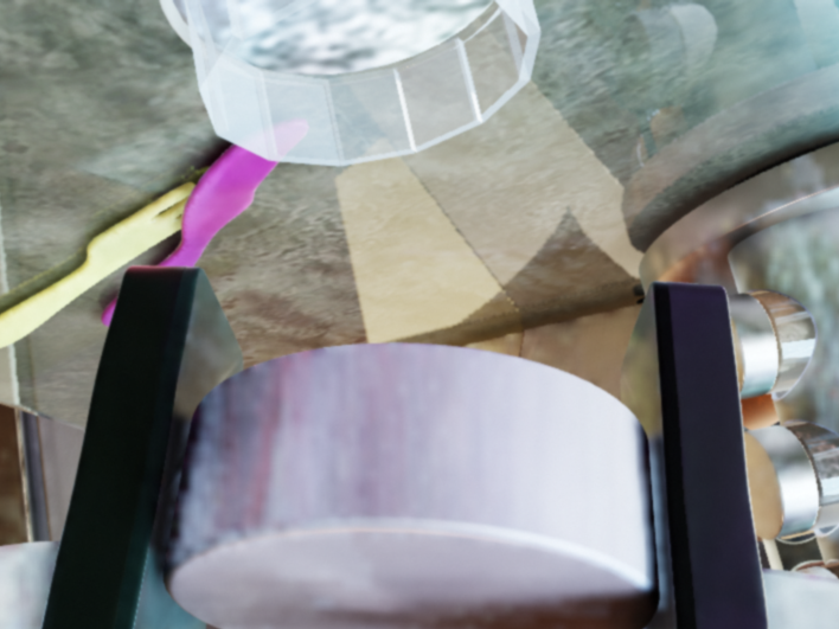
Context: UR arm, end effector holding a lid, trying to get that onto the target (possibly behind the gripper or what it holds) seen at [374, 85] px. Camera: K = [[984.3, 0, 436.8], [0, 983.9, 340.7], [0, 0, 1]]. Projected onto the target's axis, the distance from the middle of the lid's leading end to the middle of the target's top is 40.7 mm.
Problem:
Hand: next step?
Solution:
Tilt the lid's tail end 14° right and 16° away from the camera, pivoting on its leading end. Shift the lid 3.3 mm right and 2.2 mm away from the camera. Then slide it straight on.

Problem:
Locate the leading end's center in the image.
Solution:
(419, 454)

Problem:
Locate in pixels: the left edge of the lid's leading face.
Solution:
(201, 453)

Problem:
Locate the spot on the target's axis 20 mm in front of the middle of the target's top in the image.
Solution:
(411, 255)

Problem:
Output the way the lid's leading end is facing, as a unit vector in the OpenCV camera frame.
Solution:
[0.04, -0.86, 0.50]

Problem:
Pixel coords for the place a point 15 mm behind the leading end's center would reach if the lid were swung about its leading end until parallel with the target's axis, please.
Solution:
(453, 614)

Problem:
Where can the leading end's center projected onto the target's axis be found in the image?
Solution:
(454, 450)

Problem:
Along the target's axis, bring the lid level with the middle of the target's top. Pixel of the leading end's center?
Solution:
(341, 80)
